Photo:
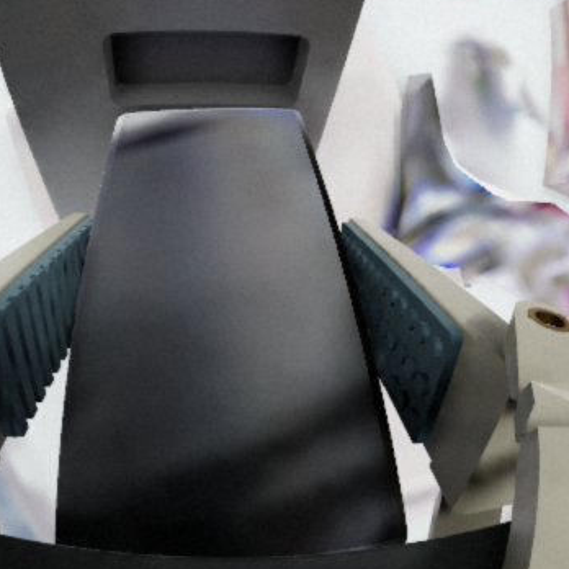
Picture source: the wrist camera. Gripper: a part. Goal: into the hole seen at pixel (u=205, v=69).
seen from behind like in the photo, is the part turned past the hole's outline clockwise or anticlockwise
anticlockwise
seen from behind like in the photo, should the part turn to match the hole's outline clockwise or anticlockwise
clockwise
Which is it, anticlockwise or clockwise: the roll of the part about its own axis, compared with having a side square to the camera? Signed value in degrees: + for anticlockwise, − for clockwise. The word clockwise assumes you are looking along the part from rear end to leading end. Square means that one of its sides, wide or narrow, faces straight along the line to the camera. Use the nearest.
-2
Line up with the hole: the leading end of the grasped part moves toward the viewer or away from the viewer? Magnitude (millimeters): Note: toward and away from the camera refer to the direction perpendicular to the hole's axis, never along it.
23.2 mm toward
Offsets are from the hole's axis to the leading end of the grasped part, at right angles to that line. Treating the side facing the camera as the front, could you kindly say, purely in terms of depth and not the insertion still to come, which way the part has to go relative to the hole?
Toward the front
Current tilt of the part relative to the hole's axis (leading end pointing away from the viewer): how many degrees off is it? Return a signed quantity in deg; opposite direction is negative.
8
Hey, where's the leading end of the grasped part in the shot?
[209, 138]
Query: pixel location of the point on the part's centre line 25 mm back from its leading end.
[211, 191]
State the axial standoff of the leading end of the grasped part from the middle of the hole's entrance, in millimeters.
4.3
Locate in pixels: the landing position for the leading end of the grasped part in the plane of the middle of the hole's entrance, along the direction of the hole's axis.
[209, 129]
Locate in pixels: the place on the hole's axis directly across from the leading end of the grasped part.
[206, 77]
